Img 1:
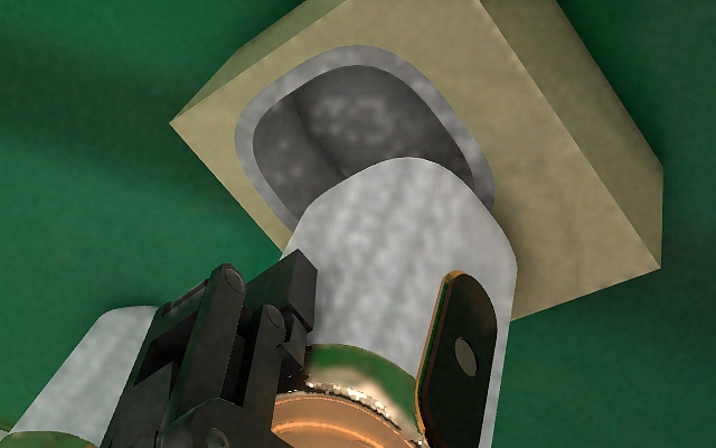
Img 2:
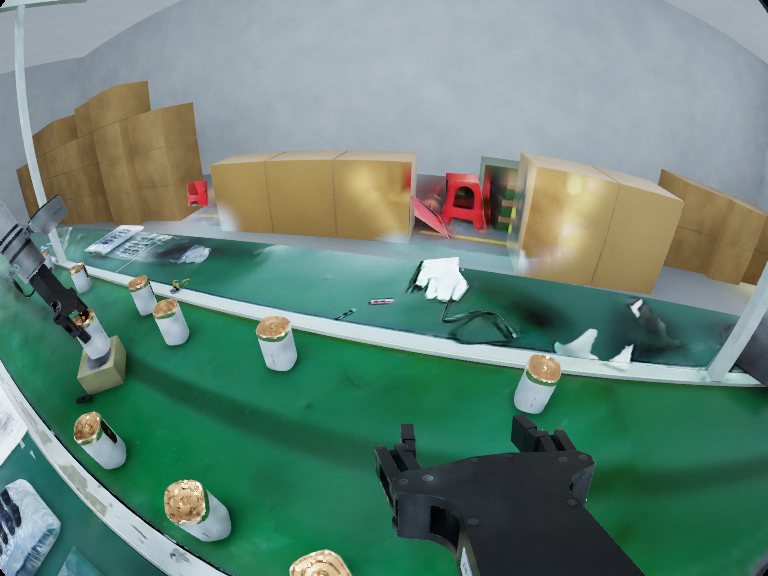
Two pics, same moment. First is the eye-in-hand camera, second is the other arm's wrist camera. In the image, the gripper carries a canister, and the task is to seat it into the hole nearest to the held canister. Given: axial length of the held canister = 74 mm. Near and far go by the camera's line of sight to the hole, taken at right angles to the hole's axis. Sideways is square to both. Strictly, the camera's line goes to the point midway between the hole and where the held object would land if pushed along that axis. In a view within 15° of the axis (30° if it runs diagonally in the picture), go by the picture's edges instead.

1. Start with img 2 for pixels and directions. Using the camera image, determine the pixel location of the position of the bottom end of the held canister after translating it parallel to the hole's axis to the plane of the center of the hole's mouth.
[101, 350]
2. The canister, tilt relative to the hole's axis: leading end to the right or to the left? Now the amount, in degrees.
2.1° right
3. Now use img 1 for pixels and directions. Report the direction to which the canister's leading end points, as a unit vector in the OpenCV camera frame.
[0.24, -0.58, 0.78]
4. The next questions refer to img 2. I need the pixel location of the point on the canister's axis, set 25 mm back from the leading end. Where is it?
[94, 339]
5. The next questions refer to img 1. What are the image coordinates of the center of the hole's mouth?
[360, 169]
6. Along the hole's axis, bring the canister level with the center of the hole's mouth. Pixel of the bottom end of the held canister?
[409, 242]
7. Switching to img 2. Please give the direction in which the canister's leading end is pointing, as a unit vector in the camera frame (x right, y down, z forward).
[0.05, 0.83, 0.56]
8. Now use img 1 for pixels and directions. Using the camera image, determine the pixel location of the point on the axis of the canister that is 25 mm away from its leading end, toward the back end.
[386, 313]
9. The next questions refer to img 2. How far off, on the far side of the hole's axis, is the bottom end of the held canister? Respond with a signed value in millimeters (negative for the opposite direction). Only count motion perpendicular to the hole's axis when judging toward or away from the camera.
+19.5
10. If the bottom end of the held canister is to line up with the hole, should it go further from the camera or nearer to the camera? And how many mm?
19.5 mm nearer
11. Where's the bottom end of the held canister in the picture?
[100, 349]
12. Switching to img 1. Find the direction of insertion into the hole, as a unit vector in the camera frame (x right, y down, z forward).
[0.29, -0.58, 0.76]
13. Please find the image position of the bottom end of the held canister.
[407, 247]
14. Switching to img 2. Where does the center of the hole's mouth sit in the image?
[98, 358]
